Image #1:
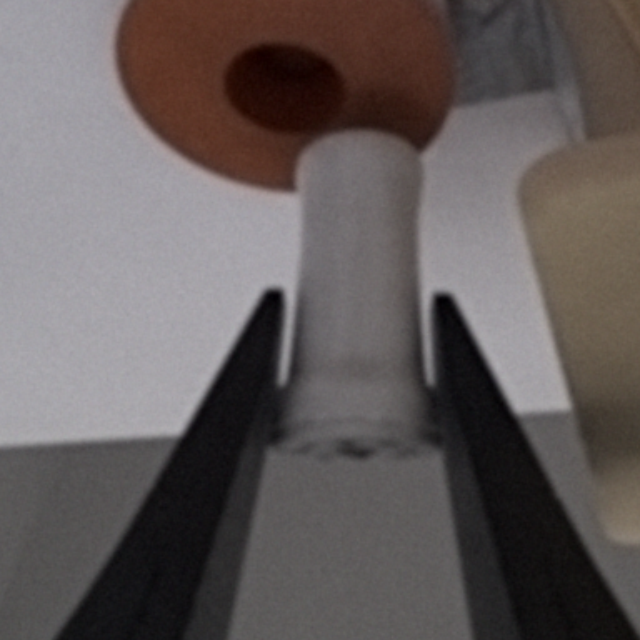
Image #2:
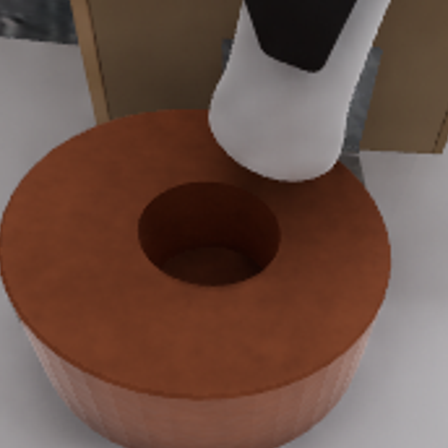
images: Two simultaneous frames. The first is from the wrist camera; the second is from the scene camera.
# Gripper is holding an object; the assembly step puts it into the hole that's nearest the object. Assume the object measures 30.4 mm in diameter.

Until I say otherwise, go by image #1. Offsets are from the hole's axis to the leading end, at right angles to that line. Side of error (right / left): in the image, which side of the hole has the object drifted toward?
Right

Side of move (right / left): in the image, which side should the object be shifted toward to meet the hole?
Left

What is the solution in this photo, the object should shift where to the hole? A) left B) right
A

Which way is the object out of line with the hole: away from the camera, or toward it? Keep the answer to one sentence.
It is out of line away from the camera.

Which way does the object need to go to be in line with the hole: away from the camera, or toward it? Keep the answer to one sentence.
It needs to go toward the camera.

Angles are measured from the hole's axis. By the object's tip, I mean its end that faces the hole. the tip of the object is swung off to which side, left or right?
left

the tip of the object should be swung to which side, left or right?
right

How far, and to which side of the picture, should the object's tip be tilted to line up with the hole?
3.1° to the right

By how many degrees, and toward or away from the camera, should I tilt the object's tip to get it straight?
8.3 degrees, away from the camera.

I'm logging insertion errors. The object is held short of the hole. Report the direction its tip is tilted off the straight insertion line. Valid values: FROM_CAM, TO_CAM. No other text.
TO_CAM
